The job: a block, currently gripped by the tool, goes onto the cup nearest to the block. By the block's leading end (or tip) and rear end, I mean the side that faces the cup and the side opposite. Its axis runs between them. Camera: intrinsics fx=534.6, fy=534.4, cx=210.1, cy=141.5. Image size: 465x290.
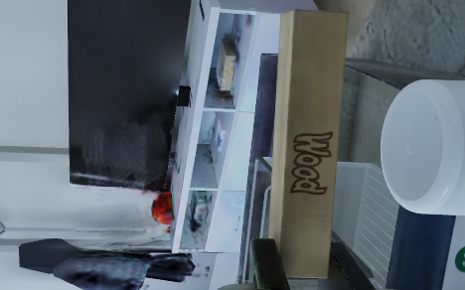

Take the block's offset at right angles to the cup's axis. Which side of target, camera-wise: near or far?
Near.

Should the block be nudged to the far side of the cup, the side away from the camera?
Yes

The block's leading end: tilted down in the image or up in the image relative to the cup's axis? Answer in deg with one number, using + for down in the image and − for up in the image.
-1

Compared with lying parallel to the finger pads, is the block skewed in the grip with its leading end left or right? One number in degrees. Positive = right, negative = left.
89

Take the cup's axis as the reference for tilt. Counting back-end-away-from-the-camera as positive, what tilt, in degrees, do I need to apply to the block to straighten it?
-9 degrees

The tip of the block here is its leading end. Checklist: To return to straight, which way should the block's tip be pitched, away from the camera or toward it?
The tip should be pitched 9° away from the camera.
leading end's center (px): (327, 143)
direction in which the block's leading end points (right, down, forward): [1.00, 0.03, 0.03]
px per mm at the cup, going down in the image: 3.0
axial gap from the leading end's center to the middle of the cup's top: 34.4 mm
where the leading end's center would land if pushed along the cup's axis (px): (433, 147)
